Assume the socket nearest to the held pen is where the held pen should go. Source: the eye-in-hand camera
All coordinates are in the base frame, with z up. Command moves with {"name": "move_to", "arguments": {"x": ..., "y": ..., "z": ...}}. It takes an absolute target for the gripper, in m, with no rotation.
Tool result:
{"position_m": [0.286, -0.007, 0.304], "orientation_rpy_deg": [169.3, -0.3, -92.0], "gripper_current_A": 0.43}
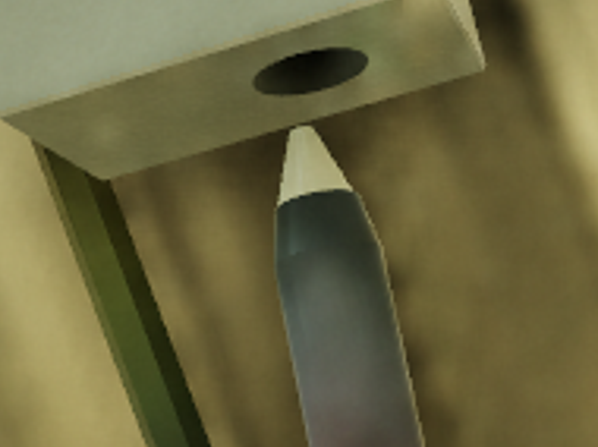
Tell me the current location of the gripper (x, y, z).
[0.286, -0.007, 0.304]
